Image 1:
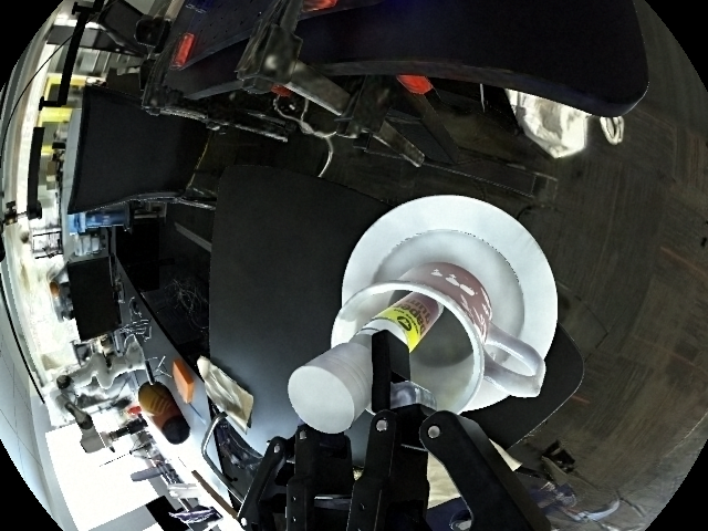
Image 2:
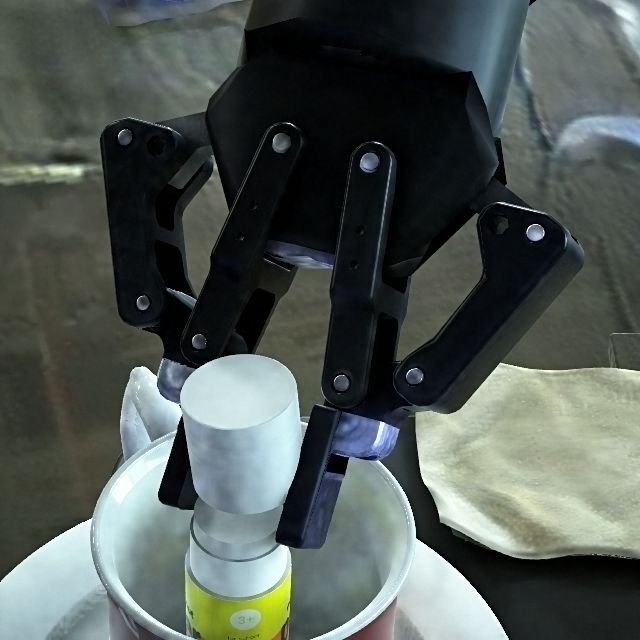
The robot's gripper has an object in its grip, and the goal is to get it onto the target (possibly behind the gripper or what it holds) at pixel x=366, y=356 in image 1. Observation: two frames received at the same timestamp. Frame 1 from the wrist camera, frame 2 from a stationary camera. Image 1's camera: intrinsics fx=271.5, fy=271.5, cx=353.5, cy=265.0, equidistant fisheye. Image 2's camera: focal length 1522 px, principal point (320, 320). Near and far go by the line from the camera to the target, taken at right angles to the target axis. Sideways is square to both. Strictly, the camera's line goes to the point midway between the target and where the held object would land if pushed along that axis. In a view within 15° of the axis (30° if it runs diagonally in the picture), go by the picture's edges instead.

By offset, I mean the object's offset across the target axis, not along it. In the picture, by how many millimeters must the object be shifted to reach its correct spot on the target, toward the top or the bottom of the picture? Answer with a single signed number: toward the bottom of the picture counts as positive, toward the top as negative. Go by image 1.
-1.8 mm
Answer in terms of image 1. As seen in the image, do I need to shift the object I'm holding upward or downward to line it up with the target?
upward
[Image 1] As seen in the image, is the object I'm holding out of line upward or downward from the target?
downward
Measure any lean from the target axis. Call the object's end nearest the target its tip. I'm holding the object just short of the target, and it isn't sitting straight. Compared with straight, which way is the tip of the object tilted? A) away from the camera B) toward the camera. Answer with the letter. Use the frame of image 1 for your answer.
A
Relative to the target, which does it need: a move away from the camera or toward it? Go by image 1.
toward
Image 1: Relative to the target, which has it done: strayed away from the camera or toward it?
away
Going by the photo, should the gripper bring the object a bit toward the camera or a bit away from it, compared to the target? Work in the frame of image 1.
A bit toward the camera, 2.5 mm.
